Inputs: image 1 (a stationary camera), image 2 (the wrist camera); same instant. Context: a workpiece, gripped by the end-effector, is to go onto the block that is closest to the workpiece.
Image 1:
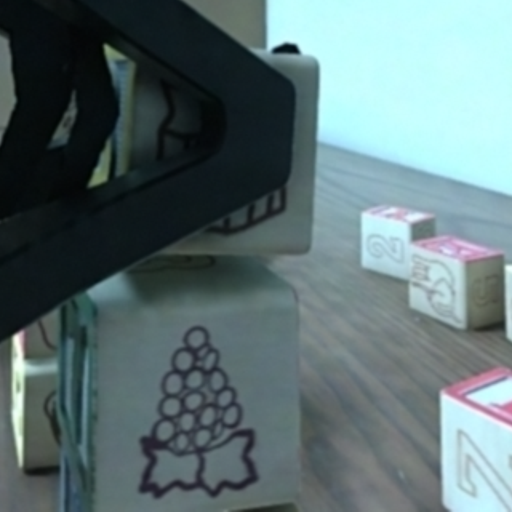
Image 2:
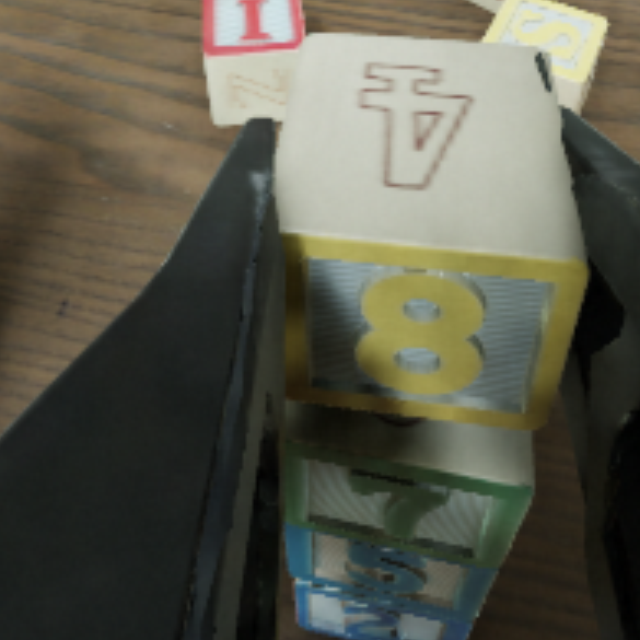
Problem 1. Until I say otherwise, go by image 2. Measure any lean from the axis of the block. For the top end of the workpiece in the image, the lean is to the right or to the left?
left
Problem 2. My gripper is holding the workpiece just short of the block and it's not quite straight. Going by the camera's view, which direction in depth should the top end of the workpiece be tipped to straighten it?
Toward the camera
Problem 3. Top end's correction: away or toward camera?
toward
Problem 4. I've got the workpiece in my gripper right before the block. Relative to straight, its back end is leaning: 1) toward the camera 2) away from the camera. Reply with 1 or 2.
2
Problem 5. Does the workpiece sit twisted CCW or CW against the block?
It sits twisted 2.9° CCW.
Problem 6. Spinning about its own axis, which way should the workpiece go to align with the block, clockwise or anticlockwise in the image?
It should go clockwise.
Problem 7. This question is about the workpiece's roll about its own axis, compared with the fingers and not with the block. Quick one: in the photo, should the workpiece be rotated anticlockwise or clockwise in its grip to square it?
It should be rotated anticlockwise in its grip.
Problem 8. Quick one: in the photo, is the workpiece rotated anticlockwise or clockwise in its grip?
It's rotated clockwise in its grip.
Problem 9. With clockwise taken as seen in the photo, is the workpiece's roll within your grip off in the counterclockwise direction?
No
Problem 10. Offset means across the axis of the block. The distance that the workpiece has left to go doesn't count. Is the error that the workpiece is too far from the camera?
Yes
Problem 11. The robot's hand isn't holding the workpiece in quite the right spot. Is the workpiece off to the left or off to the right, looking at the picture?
It's off to the left.
